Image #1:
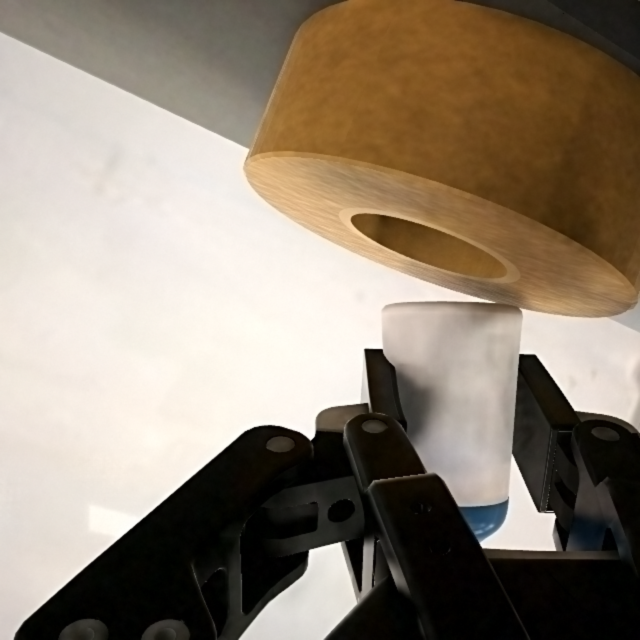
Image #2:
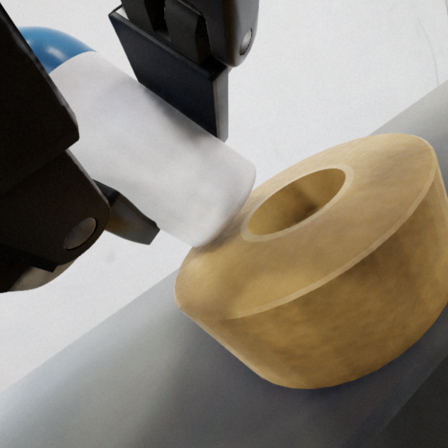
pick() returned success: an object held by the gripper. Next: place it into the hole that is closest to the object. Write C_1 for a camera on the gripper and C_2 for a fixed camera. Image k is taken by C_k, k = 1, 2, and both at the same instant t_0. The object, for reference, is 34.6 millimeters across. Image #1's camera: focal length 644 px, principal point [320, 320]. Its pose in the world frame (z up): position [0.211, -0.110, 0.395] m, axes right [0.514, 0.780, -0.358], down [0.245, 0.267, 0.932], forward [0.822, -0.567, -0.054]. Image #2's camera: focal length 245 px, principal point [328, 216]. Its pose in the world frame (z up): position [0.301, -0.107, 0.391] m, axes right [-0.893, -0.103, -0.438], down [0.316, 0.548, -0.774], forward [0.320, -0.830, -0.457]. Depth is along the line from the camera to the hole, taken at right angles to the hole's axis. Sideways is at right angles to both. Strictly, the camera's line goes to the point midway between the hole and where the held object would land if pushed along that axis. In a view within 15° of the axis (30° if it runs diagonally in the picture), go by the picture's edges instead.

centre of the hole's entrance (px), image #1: [427, 247]
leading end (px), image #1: [450, 305]
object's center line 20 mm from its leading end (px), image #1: [449, 385]
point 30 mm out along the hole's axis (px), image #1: [378, 377]
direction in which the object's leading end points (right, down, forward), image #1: [0.02, -1.00, 0.04]
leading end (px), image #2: [225, 204]
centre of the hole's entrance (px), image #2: [295, 198]
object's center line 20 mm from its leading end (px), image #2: [168, 168]
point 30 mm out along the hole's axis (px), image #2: [239, 107]
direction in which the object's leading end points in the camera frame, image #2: [0.62, 0.52, 0.59]
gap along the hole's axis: 6.8 mm
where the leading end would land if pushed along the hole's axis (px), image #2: [237, 219]
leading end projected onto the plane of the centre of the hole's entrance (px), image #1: [459, 280]
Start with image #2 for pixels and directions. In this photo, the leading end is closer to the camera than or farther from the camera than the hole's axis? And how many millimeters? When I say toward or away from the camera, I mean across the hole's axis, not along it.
14.9 mm farther
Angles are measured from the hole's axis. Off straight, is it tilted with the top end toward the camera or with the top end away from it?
Top toward
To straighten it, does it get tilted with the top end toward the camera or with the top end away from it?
Top away
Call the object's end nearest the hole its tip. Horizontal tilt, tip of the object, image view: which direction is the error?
Right
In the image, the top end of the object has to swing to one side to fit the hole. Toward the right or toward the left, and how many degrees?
Toward the right, 19°
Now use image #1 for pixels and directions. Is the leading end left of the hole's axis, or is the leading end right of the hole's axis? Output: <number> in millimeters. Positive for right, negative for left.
9.7
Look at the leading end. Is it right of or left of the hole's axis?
right
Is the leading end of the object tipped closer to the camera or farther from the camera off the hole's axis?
closer
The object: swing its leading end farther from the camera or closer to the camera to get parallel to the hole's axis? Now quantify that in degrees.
4 degrees farther
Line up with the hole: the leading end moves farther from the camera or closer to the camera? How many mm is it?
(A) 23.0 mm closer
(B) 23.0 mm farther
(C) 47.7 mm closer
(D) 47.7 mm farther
A
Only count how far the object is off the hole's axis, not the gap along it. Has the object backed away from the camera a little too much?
Yes
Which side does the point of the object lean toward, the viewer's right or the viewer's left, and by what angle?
The viewer's left, 19°
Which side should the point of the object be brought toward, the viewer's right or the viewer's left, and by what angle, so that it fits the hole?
The viewer's right, 19°
